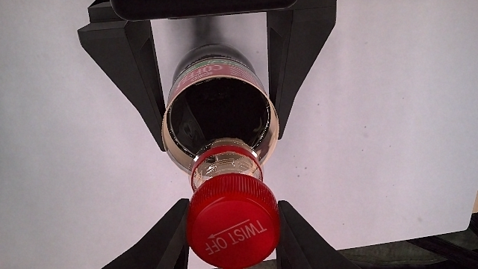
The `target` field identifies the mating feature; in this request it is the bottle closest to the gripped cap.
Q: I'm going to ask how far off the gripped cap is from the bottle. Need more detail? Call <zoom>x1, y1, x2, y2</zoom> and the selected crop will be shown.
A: <zoom>130, 69, 330, 269</zoom>
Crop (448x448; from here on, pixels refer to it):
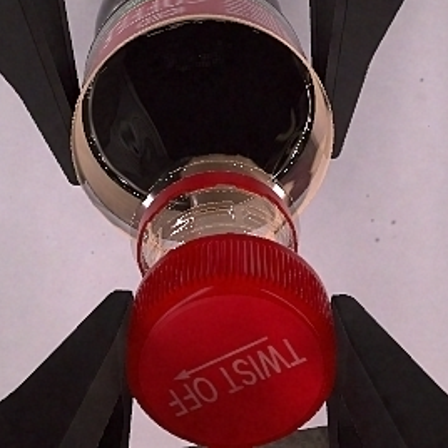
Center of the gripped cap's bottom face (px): (231, 318)
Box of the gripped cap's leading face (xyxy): [132, 230, 330, 397]
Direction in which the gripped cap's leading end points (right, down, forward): [-0.01, -0.39, 0.92]
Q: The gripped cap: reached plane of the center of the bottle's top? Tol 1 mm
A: No
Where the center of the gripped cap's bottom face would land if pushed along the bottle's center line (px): (223, 256)
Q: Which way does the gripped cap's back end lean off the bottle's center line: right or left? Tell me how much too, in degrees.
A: Left, 5.0°
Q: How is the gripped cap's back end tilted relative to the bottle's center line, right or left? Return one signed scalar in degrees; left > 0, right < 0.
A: +5.0
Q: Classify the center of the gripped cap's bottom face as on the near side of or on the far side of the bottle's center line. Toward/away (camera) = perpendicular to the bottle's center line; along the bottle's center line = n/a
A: Near side
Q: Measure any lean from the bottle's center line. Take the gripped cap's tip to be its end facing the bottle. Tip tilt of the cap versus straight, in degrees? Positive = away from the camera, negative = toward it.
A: +3.2°
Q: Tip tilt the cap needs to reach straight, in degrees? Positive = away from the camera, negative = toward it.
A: -3.2°
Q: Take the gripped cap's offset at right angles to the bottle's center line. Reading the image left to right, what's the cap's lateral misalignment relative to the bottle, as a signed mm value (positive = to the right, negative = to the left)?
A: +0.8 mm
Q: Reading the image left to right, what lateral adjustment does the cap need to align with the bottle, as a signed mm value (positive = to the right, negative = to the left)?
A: -0.8 mm
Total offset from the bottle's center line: 6.9 mm
